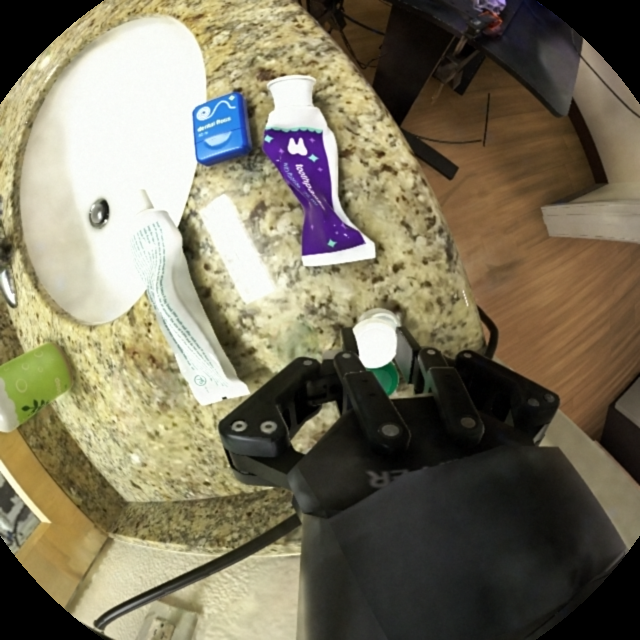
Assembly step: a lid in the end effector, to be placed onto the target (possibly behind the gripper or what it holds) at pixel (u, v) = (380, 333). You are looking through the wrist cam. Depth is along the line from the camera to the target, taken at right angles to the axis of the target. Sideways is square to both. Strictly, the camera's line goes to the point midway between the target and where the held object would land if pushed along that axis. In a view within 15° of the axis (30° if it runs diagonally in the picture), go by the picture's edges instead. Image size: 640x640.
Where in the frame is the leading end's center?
(372, 341)

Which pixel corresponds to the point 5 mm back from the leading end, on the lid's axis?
(373, 344)

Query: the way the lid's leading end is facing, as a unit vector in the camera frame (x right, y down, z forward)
[0.02, -0.31, 0.95]

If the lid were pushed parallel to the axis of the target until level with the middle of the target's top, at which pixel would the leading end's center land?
(371, 337)

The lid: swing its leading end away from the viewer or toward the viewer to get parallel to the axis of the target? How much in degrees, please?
2.9° away

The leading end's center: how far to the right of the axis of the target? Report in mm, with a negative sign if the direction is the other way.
-6.8

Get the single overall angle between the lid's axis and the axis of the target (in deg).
2.9
